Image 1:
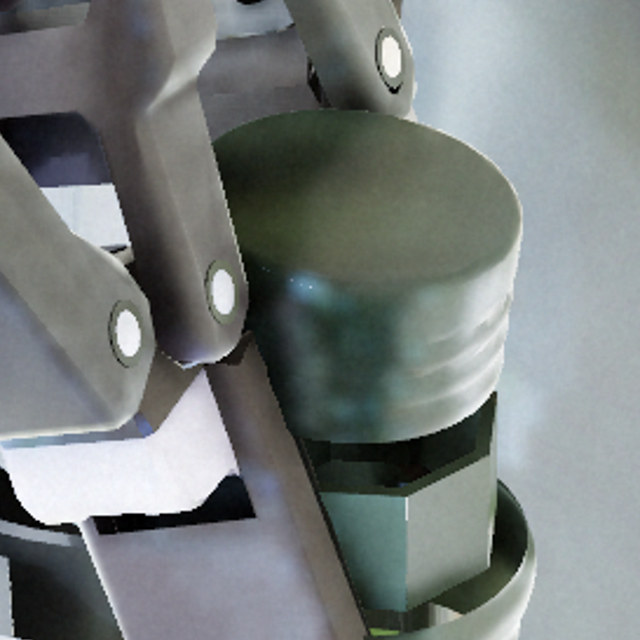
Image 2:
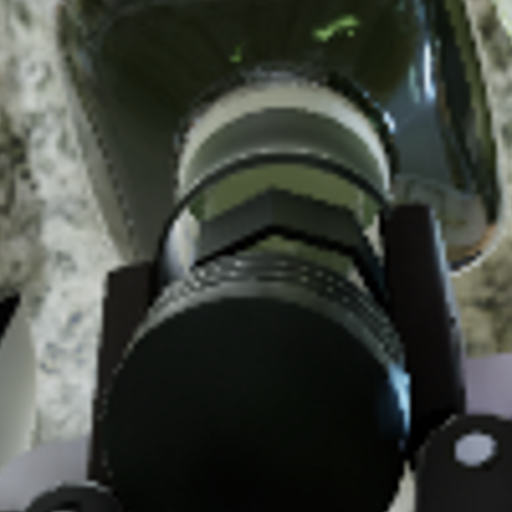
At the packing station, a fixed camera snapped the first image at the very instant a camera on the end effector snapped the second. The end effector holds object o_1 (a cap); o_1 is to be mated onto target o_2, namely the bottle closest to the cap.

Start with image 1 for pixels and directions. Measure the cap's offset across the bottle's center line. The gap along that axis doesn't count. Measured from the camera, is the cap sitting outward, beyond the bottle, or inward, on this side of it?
Outward

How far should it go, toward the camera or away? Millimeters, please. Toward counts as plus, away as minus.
+3.9 mm

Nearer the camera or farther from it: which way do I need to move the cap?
Nearer the camera.

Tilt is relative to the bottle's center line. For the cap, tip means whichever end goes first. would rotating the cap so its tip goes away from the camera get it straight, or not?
yes

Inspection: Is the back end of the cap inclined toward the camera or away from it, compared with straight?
The back end is inclined 2° away from the camera.

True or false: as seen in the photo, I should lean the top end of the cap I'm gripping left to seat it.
True

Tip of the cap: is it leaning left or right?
Left.

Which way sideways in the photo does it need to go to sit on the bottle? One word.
right
